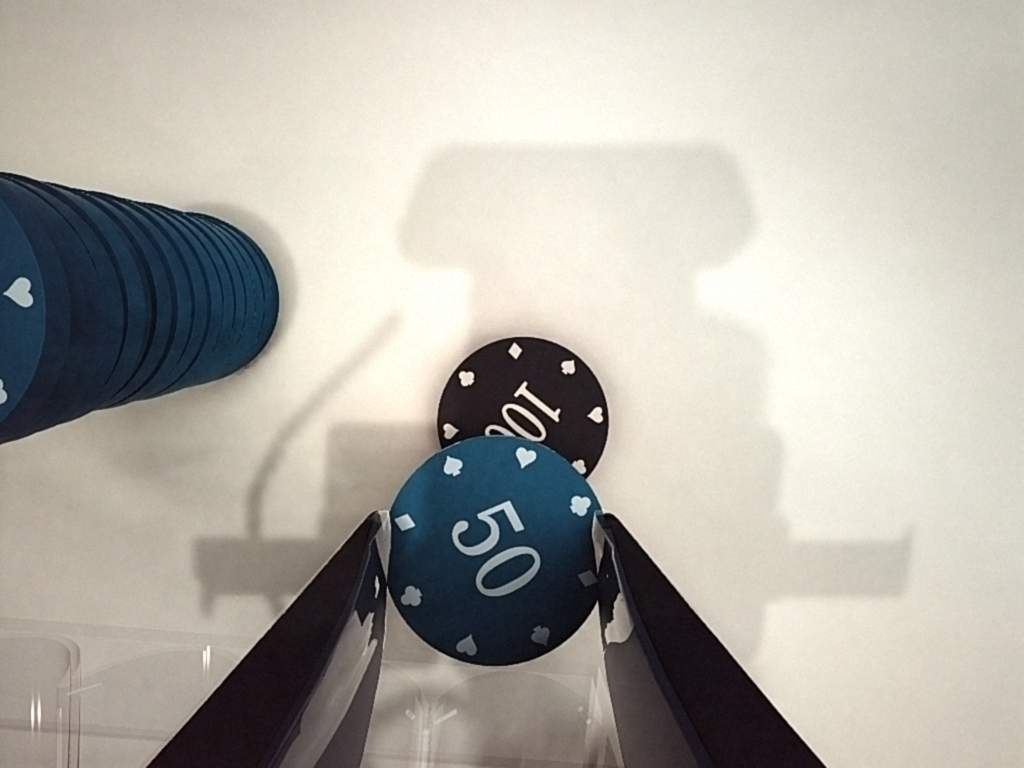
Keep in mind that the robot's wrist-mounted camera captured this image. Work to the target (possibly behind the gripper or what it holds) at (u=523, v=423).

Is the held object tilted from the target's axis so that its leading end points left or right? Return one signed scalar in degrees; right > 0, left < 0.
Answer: -1
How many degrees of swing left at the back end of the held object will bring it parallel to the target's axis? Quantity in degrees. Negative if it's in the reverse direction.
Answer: 1
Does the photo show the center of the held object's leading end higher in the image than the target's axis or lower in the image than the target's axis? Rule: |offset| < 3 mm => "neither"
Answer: lower
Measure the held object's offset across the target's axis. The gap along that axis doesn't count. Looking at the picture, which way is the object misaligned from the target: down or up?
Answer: Down
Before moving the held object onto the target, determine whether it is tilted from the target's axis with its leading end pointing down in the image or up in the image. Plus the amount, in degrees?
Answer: down, 6°
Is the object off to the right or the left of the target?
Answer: It's off to the left.
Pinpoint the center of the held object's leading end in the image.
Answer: (496, 544)
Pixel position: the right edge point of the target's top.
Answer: (609, 423)
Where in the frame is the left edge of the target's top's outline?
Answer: (436, 423)
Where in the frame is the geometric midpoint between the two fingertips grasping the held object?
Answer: (496, 539)
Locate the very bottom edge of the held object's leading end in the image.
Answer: (497, 655)
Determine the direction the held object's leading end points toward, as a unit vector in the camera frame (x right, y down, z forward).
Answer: [-0.03, 0.03, 1.00]
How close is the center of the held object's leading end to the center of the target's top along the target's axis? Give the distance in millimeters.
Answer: Can't tell exactly when looking along the axis: probably 12 to 23 mm. A side view would settle it.
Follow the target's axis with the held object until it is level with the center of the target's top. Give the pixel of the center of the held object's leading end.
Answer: (499, 502)
